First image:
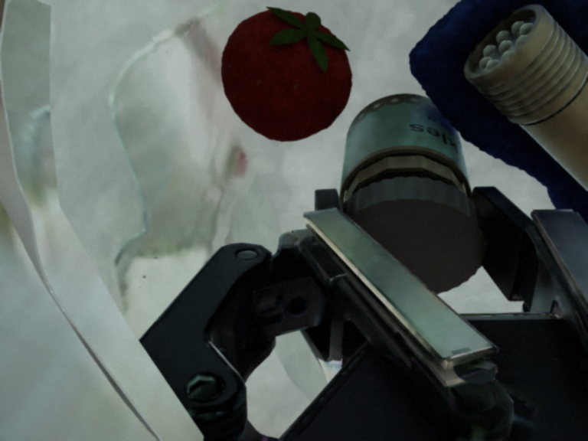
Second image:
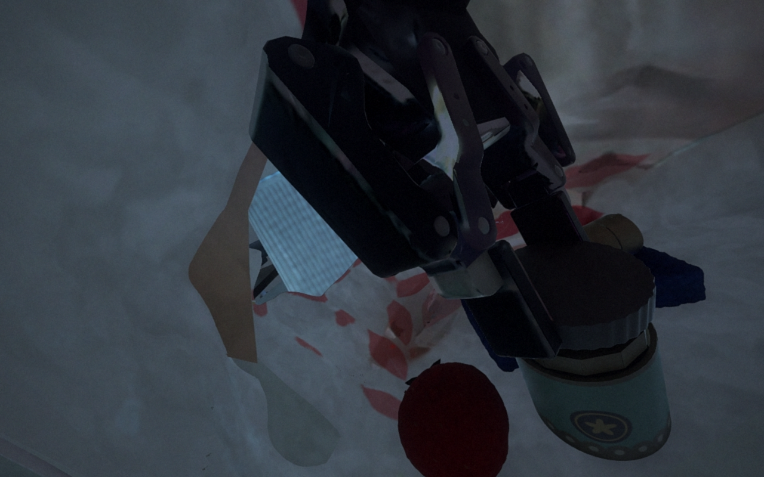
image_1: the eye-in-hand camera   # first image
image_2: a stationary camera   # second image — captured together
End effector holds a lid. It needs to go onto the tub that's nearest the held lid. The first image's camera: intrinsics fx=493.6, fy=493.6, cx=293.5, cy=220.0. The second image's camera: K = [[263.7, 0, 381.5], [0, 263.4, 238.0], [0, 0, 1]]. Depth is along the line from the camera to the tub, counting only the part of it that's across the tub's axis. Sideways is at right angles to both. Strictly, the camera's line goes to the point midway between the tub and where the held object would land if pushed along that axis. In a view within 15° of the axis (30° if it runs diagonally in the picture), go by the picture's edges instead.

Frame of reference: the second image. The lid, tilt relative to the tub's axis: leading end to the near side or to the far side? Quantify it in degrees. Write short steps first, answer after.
If it were straight, the lid would be seen about 51° from end-on
It's seen about 49° from end-on
Its back end leans 51 - 49 = 2° to the near side, so its leading end points to the far side
Answer: 2° to the far side
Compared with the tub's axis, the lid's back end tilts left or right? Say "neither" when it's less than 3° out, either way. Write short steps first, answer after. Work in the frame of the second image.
Leading end at (560, 296)
10 mm back along its center line: (557, 274)
If it were straight, that would be at (554, 274)
The difference has a component of 3.1 px right
At about 3.27 px/mm, that's 3.1 / 3.27 = 0.9 mm
Its back end leans asin(0.9 / 10) = 5° that way, so its leading end points left
Answer: Right
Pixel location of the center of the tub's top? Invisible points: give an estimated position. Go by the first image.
(404, 218)
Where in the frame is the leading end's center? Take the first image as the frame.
(405, 231)
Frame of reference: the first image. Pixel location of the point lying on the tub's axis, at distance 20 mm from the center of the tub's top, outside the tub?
(406, 258)
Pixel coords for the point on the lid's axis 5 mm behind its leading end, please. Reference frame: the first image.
(406, 242)
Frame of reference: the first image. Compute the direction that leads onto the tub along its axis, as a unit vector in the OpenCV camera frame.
[0.14, -0.64, 0.76]
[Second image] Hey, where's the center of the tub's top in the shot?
(567, 312)
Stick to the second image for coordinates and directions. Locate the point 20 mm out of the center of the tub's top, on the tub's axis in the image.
(554, 269)
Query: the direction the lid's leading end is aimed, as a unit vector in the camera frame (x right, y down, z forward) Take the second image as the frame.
[0.36, 0.85, 0.37]
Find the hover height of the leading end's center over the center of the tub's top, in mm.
7.7
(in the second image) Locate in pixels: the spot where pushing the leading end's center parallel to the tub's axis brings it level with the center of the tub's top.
(565, 311)
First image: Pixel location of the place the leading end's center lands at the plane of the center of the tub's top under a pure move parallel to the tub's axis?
(405, 217)
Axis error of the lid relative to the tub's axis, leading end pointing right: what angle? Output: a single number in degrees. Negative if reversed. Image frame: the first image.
0
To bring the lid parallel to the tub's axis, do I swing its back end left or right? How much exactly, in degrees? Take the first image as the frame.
0°
